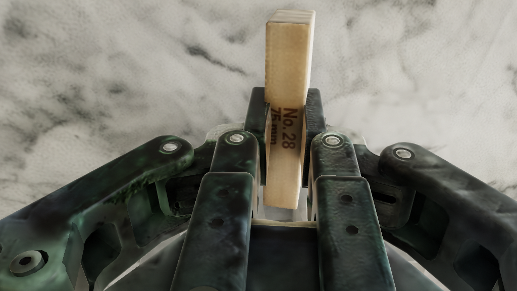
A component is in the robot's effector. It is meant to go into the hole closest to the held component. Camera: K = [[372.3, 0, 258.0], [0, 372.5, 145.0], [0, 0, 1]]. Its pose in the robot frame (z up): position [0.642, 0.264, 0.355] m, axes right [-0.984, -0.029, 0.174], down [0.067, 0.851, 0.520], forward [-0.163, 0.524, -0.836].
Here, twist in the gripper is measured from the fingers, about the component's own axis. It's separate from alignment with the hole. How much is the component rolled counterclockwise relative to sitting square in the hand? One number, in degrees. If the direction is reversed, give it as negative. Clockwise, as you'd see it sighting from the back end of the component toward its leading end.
-7
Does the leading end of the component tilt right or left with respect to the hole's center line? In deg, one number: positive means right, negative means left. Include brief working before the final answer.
Leading end at [283, 190]
50 mm back along its center line: [288, 83]
If it were straight, that would be at [290, 85]
The difference has a component of 1.4 px left
At about 2.67 px/mm, that's 1.4 / 2.67 = 0.5 mm
Its back end leans asin(0.5 / 50) = 1° that way, so its leading end points right
So: 1
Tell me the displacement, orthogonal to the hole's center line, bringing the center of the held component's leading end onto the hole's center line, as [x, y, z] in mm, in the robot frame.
[1.6, 0.0, 8.0]
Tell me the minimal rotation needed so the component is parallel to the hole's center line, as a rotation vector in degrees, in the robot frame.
[-1, 0, 0]
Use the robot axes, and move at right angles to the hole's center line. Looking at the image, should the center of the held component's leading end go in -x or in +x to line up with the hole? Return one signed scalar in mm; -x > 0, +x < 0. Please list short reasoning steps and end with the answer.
Move right ≈ 0.6 mm, along [-0.96, -0.01, 0.27]
Move away from the camera ≈ -8.2 mm, along [-0.27, 0.00, -0.96]
x: 0.6 × -0.96 + -8.2 × -0.27 = 1.6 mm
So: -1.6
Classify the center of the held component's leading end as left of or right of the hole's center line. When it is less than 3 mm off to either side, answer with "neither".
neither
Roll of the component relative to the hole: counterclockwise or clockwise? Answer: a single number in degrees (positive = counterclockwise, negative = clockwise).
-19
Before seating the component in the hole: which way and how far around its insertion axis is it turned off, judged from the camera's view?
clockwise 19°
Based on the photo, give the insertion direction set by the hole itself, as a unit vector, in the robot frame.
[-0.01, 1.00, 0.00]
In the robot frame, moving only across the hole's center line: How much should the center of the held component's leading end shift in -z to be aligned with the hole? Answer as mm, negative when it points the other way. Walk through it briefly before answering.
Move right ≈ 0.6 mm, along [-0.96, -0.01, 0.27]
Move away from the camera ≈ -8.2 mm, along [-0.27, 0.00, -0.96]
z: 0.6 × 0.27 + -8.2 × -0.96 = 8.0 mm
So: -8.0
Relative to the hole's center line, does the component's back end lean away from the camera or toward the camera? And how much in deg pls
1° away
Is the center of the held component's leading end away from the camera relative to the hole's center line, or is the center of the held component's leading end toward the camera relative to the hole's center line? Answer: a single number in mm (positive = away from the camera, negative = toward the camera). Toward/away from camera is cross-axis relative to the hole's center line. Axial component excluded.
8.2
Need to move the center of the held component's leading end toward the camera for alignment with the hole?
yes
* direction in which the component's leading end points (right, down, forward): [-0.01, 0.86, 0.50]
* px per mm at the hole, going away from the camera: 1.6
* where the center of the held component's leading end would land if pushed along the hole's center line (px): [282, 203]
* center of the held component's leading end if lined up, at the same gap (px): [284, 202]
